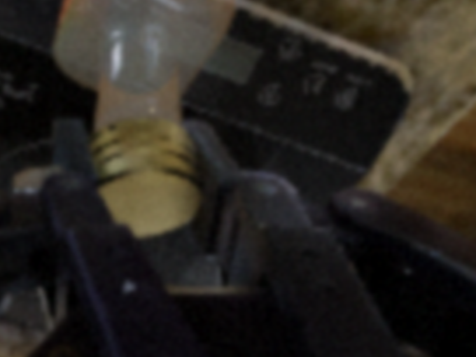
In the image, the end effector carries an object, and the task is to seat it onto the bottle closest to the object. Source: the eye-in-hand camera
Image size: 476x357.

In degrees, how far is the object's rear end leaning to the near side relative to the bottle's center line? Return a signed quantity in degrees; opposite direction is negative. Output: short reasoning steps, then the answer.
If it were straight, the object would be seen about 40° from end-on
It's seen about 52° from end-on
Its rear end leans 52 - 40 = 12° to the far side, so its leading end points to the near side
Final answer: -12
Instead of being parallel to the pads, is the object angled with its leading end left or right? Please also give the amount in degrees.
0°
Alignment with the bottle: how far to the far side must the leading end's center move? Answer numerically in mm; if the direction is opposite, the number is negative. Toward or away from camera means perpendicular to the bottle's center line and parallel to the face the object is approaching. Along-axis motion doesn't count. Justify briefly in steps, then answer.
Leading end at (135, 155), bottle at (137, 145)
Gap along the axis ≈ 6.4 mm
Pushed straight on, it lands at (135, 140)
Its miss has a component of 4.9 px to the near side
Scale that way ≈ 2.8 px/mm
Offset = 4.9 / 2.8 = 1.8 mm
Final answer: +1.8
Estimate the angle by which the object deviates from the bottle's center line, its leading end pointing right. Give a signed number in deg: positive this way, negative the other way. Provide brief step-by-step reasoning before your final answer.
Leading end at (135, 155)
10 mm back along its center line: (139, 185)
If it were straight, that would be at (134, 180)
The difference has a component of 5.3 px right
At about 3.93 px/mm, that's 5.3 / 3.93 = 1.3 mm
Its rear end leans asin(1.3 / 10) = 7° that way, so its leading end points left
Final answer: -7
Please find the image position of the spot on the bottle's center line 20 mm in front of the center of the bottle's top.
(135, 195)
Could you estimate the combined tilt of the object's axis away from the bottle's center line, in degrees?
14
